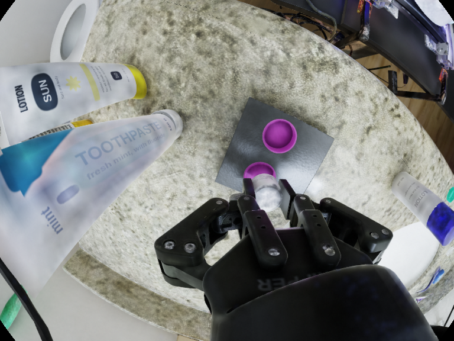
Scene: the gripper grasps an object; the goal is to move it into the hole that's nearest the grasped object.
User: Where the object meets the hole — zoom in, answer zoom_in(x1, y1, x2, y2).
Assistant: zoom_in(220, 130, 320, 230)
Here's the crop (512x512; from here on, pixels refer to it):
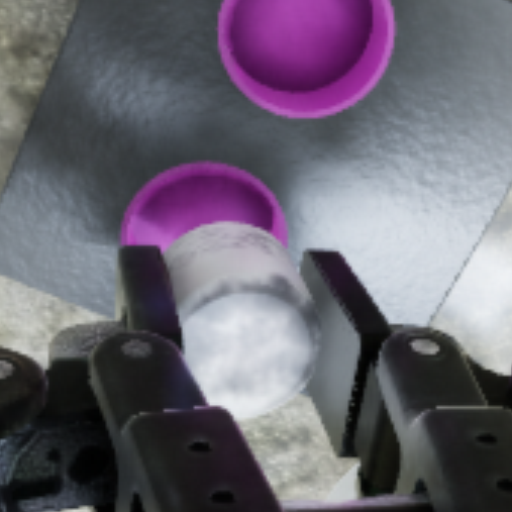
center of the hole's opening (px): (204, 241)
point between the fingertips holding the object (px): (226, 293)
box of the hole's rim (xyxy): [127, 168, 280, 309]
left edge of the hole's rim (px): (127, 248)
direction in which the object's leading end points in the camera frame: [0.02, -0.37, 0.93]
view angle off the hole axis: 24.5 degrees
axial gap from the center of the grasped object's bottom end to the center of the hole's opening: 16.3 mm
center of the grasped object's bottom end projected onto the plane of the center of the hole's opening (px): (218, 255)
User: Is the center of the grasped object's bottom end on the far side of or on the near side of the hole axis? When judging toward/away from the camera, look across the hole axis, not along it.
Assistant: far side
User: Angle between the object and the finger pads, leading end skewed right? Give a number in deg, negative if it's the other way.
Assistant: 0.0
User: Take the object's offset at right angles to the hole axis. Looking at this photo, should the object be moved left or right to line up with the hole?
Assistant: It should be moved left.
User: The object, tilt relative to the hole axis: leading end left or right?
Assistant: left
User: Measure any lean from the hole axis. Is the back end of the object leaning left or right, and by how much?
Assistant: Right, 6.1°
